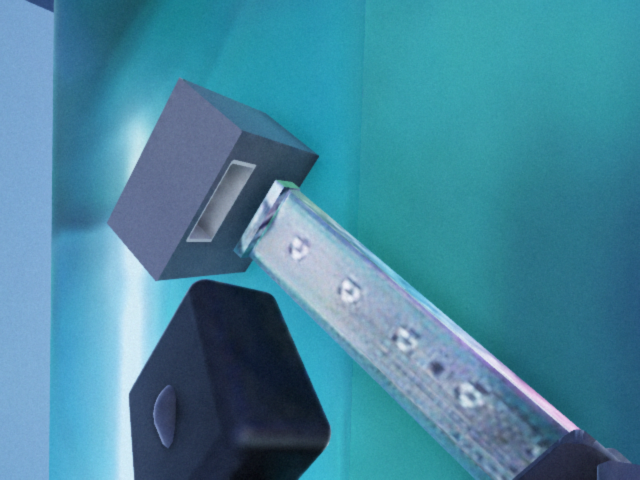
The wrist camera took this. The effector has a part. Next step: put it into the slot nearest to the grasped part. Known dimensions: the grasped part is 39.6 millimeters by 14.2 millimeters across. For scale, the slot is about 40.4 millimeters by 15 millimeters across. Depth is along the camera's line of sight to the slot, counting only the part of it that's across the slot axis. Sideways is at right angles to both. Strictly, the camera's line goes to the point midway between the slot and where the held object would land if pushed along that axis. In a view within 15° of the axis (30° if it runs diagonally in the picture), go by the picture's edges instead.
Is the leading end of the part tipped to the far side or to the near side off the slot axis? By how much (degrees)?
1 degree to the near side

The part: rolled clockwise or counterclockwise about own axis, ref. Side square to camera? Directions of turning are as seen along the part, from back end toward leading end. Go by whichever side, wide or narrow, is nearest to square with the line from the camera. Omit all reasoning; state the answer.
counterclockwise

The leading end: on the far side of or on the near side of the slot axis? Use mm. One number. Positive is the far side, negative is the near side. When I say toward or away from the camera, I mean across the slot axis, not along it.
10.8

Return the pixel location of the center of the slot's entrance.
[221, 203]

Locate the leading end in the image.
[262, 216]

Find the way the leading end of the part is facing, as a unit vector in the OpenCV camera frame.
[-0.70, -0.62, 0.37]

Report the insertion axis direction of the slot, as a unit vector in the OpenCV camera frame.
[-0.69, -0.62, 0.38]

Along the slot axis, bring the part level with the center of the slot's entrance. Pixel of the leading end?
[243, 199]

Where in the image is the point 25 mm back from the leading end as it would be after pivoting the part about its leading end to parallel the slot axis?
[298, 250]

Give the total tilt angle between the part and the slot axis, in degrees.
1
